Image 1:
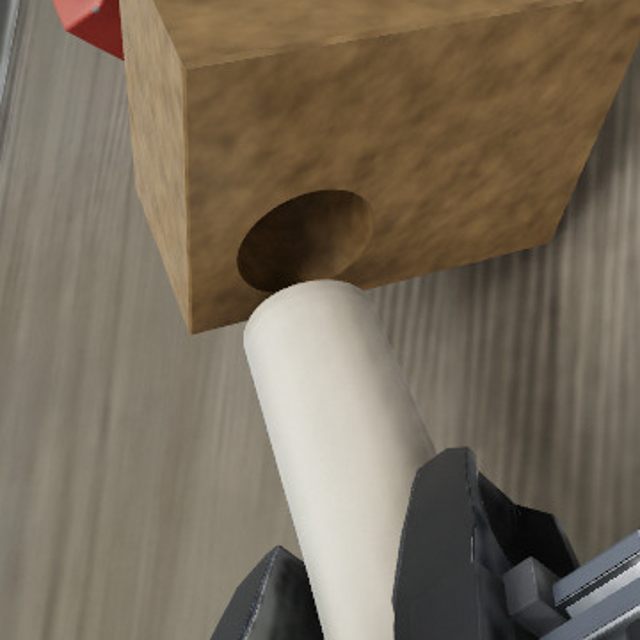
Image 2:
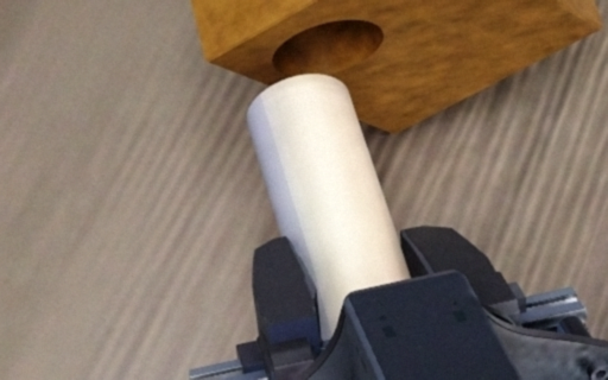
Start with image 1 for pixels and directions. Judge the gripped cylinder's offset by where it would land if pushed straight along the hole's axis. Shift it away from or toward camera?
Toward
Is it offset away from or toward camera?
Away
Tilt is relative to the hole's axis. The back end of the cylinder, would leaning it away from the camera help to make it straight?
Yes
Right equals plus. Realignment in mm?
7.5 mm
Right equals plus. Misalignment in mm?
-7.5 mm
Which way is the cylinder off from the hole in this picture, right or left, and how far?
Left, 7.5 mm
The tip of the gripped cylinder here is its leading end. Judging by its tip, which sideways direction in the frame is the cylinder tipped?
Right
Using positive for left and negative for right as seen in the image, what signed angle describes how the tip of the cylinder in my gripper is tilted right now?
-4°
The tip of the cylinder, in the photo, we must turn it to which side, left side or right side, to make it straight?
left
